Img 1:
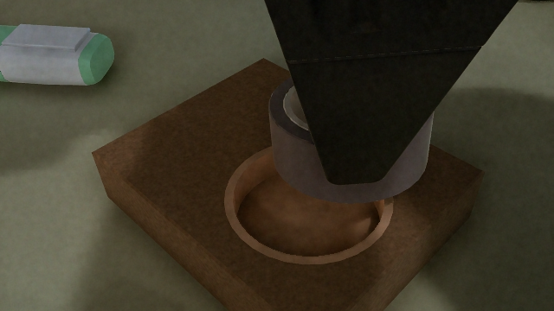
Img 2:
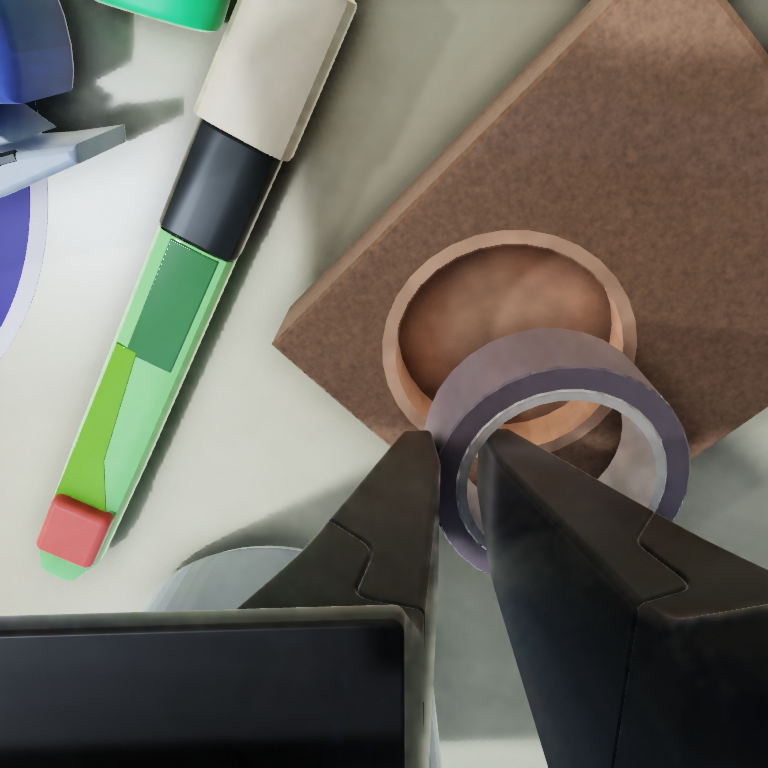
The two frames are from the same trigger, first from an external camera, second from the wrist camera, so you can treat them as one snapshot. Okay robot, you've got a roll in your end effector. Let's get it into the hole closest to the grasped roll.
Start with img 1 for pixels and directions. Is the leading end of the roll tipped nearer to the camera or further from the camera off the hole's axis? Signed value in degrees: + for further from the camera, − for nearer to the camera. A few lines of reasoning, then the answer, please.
If it were straight, the roll would be seen about 48° from end-on
It's seen about 53° from end-on
Its back end leans 53 - 48 = 5° further from the camera, so its leading end points nearer to the camera
Answer: -5
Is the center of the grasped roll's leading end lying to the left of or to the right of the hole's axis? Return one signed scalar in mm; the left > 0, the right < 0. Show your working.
Leading end at [348, 153], hole at [308, 195]
Gap along the axis ≈ 9.3 mm
Pushed straight in, it lands at [346, 180]
Its miss has a component of 37.3 px to the right
Scale that way ≈ 4.02 px/mm
Offset = 37.3 / 4.02 = 9.3 mm
Answer: -9.3
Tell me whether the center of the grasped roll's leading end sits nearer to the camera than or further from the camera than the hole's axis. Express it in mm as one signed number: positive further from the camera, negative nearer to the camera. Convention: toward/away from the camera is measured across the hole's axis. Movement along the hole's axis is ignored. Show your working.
Img 1: leading end at [348, 153], hole at [308, 195]
Img 2: leading end at [538, 435], hole at [507, 353]
Let g be the gap along the axis, d the offset away from img 1's camera, and s the offset to the right in img 1
s ≈ 9.3 mm
In img 1 it looks 10.3 mm out along the axis: 0.68 g + 0.73 d - 0.04 s = 10.3
In img 2 it looks 2.3 mm across the axis (right is positive): 0.94 d - 0.34 s = 2.3
Solving: g = 9.5 mm, d = 5.8 mm
Answer: 5.8
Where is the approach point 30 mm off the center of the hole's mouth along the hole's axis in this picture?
[310, 96]
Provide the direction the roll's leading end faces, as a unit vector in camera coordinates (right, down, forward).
[0.07, 0.80, 0.60]
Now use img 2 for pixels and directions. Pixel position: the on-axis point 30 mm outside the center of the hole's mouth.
[526, 449]
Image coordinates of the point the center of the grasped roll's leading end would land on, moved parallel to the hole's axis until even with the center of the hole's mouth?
[531, 407]
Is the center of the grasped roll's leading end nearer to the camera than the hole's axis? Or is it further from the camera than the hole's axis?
further
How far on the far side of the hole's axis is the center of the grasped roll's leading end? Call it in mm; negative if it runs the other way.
10.8
